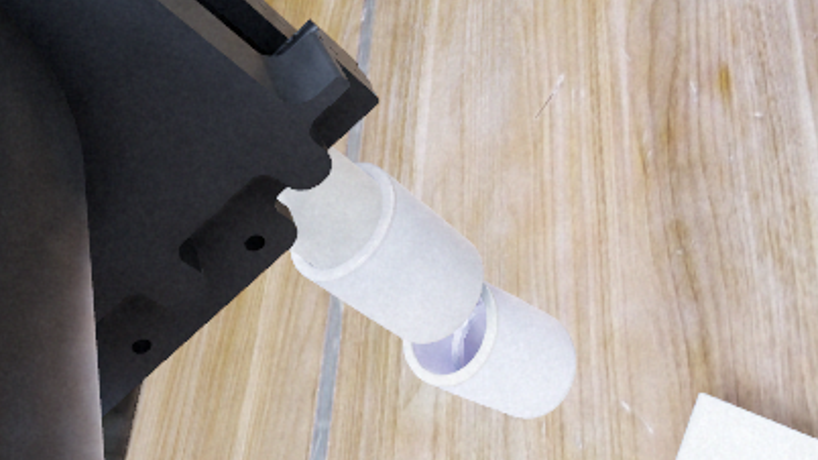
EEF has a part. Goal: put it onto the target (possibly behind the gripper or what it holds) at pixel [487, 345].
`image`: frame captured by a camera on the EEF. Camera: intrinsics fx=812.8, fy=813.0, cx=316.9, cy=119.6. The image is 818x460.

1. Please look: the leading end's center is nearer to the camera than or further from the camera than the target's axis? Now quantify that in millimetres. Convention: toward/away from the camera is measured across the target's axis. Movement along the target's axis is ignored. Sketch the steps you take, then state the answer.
Leading end at (433, 287), target at (487, 345)
Gap along the axis ≈ 29.9 mm
Pushed straight on, it lands at (494, 317)
Its miss has a component of 4.7 px further from the camera
Scale that way ≈ 2.7 px/mm
Offset = 4.7 / 2.7 = 1.7 mm
=> further, 1.7 mm

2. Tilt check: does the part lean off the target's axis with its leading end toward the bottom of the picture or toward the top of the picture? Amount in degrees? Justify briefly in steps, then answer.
Leading end at (433, 287)
50 mm back along its center line: (322, 206)
If it were straight, that would be at (309, 226)
The difference has a component of 23.6 px toward the top of the picture
At about 4.01 px/mm, that's 23.6 / 4.01 = 5.9 mm
Its rear end leans asin(5.9 / 50) = 7° that way, so its leading end points toward the bottom of the picture
=> down, 7 deg
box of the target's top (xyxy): [451, 302, 526, 390]
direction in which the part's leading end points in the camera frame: [0.64, 0.52, 0.57]
